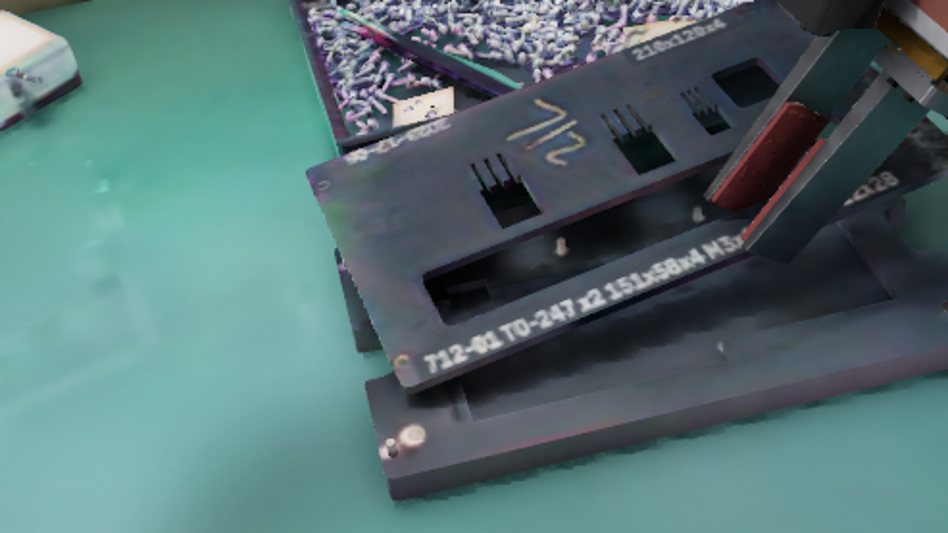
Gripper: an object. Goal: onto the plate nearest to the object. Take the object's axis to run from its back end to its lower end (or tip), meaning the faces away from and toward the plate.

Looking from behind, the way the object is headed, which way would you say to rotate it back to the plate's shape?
Clockwise.

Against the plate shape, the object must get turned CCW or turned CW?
CW

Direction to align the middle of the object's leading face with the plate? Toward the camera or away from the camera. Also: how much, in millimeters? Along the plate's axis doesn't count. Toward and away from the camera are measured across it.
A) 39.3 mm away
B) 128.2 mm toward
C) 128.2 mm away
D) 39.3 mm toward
D

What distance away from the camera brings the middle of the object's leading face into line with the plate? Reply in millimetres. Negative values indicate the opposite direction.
-39.3

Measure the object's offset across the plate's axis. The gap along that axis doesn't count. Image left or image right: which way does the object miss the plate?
Image left

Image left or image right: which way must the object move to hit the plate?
Image right

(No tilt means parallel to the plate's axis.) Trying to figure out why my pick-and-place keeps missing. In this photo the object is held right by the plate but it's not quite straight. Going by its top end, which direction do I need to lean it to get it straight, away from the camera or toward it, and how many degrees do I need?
Away from the camera, 6°

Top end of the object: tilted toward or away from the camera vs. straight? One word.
toward
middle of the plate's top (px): (646, 285)
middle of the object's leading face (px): (618, 172)
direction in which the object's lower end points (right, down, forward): [0.16, 0.67, 0.73]
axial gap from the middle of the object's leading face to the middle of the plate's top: 21.4 mm
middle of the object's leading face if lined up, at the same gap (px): (645, 239)
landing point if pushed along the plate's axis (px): (620, 217)
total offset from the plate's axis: 40.3 mm
